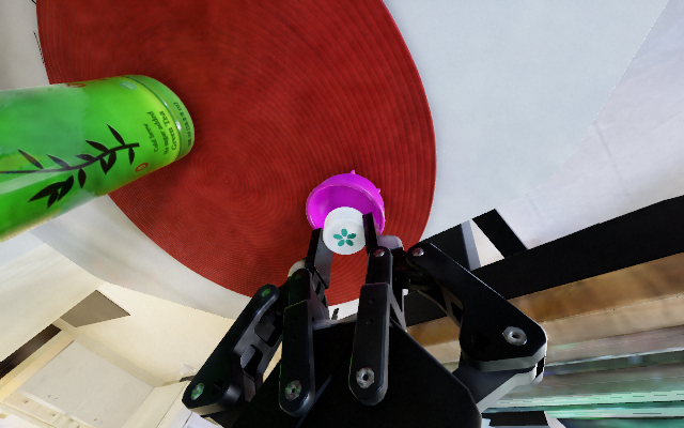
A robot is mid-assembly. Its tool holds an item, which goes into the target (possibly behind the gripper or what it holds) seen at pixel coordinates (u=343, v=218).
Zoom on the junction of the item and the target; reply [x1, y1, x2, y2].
[280, 150, 420, 290]
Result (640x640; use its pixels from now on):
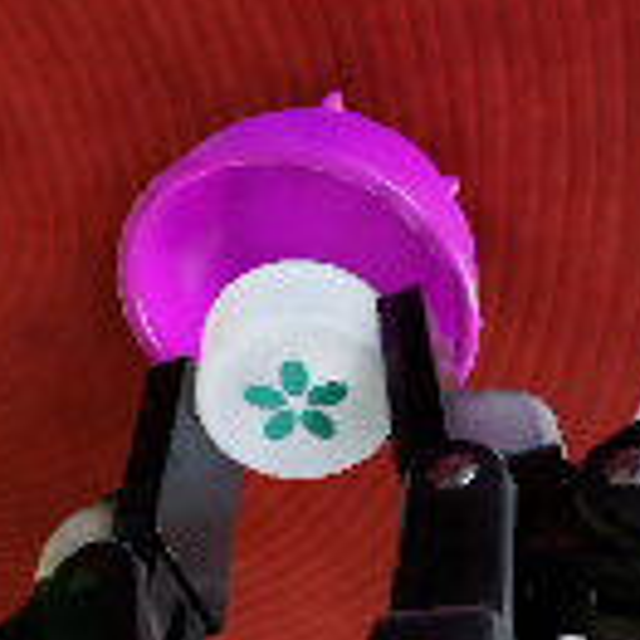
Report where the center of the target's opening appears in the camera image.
[289, 312]
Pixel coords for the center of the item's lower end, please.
[299, 340]
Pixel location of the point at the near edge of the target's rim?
[347, 179]
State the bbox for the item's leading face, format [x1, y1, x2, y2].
[204, 258, 394, 415]
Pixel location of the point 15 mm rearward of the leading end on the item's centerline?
[297, 399]
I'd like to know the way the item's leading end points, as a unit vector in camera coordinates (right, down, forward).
[0.03, -0.53, 0.84]
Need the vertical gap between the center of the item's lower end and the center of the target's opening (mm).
5.7 mm
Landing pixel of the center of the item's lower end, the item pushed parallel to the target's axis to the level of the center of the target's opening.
[308, 319]
